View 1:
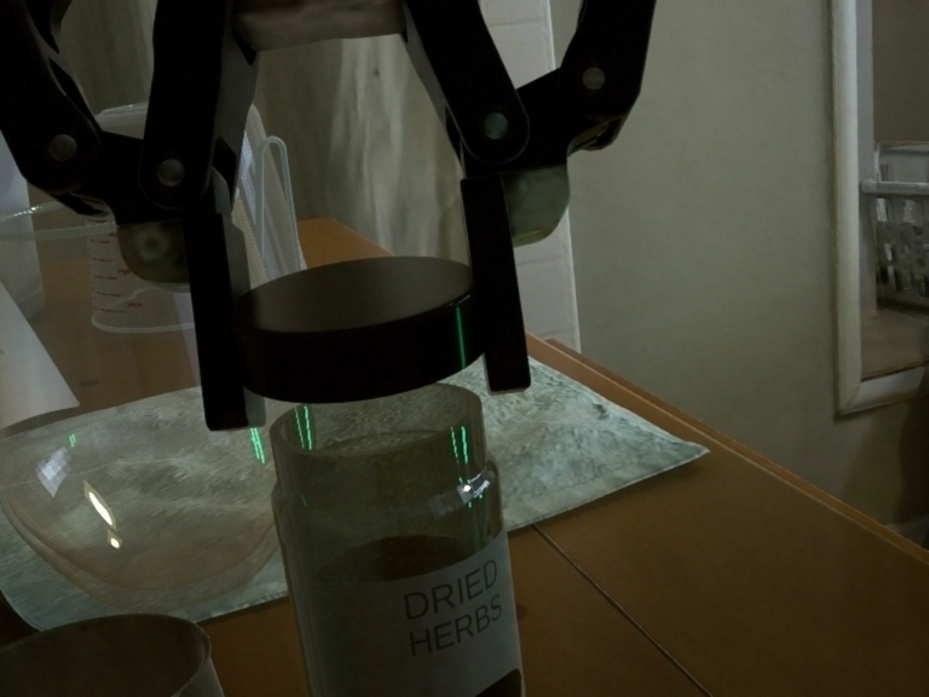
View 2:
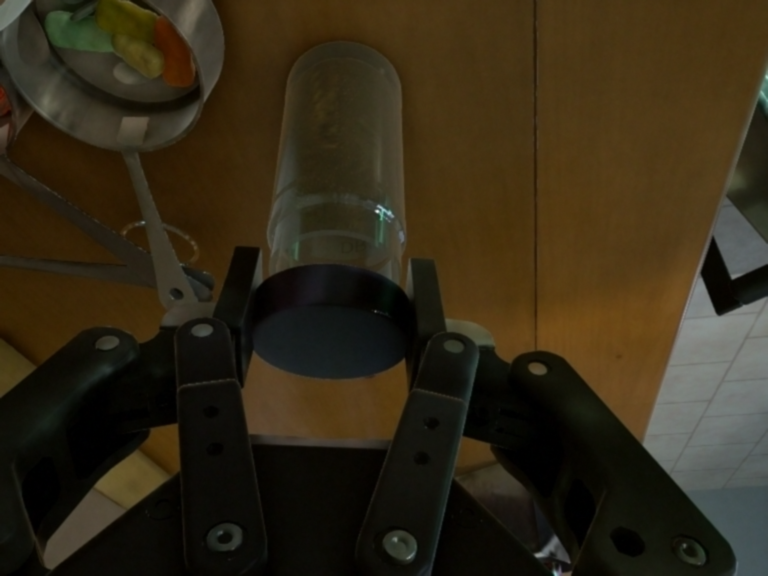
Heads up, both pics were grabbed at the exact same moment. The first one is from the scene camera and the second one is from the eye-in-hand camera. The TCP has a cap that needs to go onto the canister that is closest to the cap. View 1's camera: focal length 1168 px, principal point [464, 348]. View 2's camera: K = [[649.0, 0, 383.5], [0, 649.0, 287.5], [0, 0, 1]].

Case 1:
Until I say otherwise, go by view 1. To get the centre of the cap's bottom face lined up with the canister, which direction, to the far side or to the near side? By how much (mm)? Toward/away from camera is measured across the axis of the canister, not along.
1 mm to the far side
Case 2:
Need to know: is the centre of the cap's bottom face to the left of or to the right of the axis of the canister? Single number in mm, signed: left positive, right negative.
0
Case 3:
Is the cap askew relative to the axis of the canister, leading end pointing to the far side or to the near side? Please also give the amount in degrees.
3.3 deg to the far side
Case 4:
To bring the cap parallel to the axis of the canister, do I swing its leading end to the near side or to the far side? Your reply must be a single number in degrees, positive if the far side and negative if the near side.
-3.3
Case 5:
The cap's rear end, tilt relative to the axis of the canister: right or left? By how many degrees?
0.6 deg left
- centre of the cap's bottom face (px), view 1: [364, 355]
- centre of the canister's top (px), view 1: [376, 415]
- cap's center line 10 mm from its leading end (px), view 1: [356, 301]
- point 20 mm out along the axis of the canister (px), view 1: [360, 308]
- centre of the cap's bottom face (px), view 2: [332, 308]
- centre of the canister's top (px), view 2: [335, 273]
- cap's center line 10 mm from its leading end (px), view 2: [330, 339]
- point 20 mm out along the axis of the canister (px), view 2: [332, 332]
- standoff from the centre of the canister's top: 12 mm
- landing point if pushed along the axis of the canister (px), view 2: [333, 275]
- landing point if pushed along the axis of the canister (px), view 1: [373, 417]
